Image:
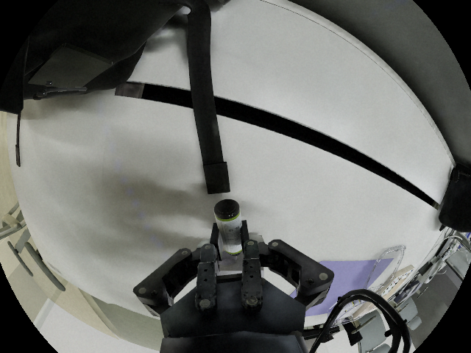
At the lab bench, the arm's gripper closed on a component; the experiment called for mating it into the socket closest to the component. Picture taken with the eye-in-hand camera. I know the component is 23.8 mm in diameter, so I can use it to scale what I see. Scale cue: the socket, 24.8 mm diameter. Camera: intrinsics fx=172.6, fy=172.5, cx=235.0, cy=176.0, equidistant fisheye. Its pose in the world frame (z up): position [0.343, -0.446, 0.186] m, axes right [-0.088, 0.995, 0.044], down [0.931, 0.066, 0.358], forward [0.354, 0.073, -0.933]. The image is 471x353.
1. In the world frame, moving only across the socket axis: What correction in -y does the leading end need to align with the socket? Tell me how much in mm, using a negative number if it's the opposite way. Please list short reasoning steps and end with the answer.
Move right ≈ -10.9 mm, along [-0.19, 0.98, -0.11]
Move away from the camera ≈ -0.3 mm, along [0.02, -0.11, -0.99]
y: -10.9 × 0.98 + -0.3 × -0.11 = -10.6 mm
=> +10.6
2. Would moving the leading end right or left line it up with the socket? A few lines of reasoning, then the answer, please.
Leading end at (234, 250), socket at (226, 257)
Gap along the axis ≈ 9.6 mm
Pushed straight in, it lands at (235, 255)
Its miss has a component of 9.1 px right
Scale that way ≈ 0.84 px/mm
Offset = 9.1 / 0.84 = 10.8 mm
=> Left
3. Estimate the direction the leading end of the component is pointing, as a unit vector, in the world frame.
[0.96, 0.20, -0.17]
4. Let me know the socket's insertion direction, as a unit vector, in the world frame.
[0.98, 0.19, 0.00]
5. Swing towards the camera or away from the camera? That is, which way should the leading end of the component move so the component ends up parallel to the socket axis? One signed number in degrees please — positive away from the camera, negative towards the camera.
-10
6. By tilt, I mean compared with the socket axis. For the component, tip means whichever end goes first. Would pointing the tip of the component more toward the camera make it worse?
No
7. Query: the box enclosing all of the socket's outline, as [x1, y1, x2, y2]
[216, 250, 237, 265]
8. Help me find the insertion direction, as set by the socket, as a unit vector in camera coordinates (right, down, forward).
[0.11, 0.93, 0.36]
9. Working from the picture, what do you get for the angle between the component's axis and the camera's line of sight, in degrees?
35°
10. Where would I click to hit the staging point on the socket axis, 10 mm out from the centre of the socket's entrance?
(225, 252)
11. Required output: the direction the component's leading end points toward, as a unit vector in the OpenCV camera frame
[0.11, 0.85, 0.52]
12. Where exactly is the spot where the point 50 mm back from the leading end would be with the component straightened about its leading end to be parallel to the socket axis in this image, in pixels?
(229, 216)
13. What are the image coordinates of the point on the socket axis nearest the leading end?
(225, 252)
